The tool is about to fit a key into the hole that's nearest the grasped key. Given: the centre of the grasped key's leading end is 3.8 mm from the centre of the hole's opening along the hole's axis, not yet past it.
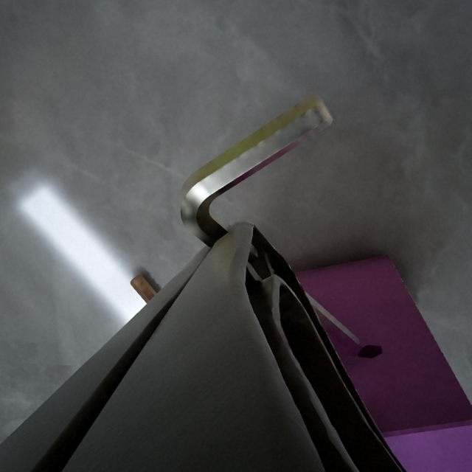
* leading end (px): (353, 348)
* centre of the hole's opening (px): (369, 351)
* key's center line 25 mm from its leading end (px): (300, 301)
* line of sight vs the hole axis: 60°
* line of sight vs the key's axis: 29°
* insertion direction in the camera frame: [0.23, 0.93, 0.27]
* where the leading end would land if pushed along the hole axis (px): (356, 363)
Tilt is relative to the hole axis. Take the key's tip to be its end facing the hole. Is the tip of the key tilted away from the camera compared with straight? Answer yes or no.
yes
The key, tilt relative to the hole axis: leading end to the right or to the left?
right
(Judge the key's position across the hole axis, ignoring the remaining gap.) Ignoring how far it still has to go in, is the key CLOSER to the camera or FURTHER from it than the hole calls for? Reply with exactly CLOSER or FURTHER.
CLOSER
